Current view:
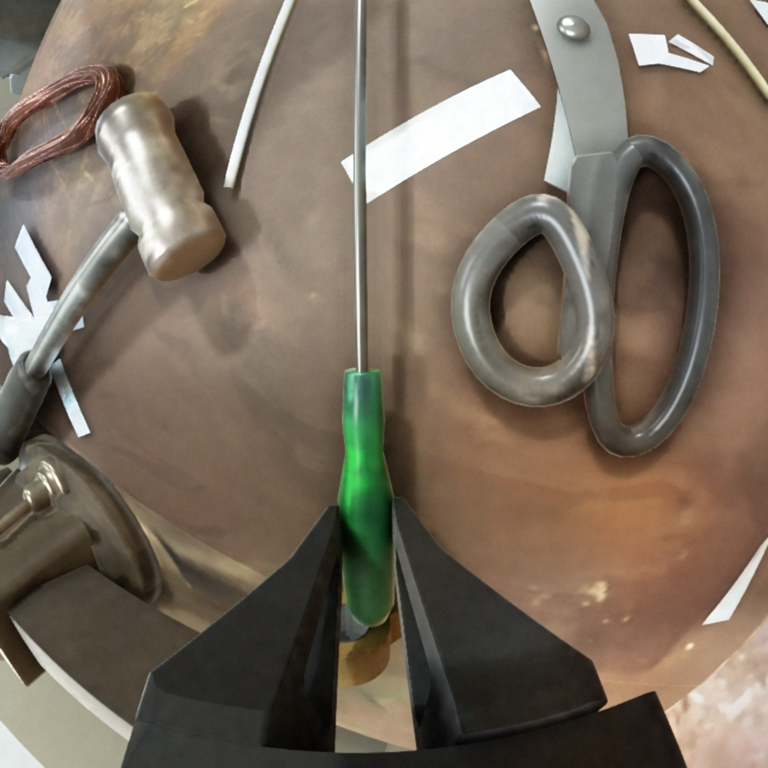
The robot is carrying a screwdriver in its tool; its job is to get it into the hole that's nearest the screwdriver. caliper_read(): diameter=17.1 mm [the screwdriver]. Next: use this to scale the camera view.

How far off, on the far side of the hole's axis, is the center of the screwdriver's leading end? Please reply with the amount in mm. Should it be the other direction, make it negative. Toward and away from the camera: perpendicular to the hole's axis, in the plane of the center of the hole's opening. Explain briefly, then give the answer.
Leading end at (370, 615), hole at (344, 622)
Gap along the axis ≈ 1.3 mm
Pushed straight in, it lands at (370, 618)
Its miss has a component of 3.8 px away from the camera
Scale that way ≈ 1.98 px/mm
Offset = 3.8 / 1.98 = 1.9 mm
=> +1.9
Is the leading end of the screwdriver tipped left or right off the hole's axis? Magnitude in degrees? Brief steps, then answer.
Leading end at (370, 615)
50 mm back along its center line: (366, 505)
If it were straight, that would be at (369, 505)
The difference has a component of 3.0 px left
At about 3.39 px/mm, that's 3.0 / 3.39 = 0.9 mm
Its tail end leans asin(0.9 / 50) = 1° that way, so its leading end points right
=> Right, 1°
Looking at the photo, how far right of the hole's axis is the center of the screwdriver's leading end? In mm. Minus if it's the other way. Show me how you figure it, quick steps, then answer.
Leading end at (370, 615), hole at (344, 622)
Gap along the axis ≈ 1.3 mm
Pushed straight in, it lands at (370, 618)
Its miss has a component of 26.4 px right
Scale that way ≈ 2.76 px/mm
Offset = 26.4 / 2.76 = 9.6 mm
=> +9.6
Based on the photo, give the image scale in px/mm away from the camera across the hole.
2.0
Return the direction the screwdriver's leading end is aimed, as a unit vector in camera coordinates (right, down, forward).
[0.01, 0.97, 0.26]
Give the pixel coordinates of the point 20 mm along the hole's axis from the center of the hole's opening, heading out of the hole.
(341, 585)
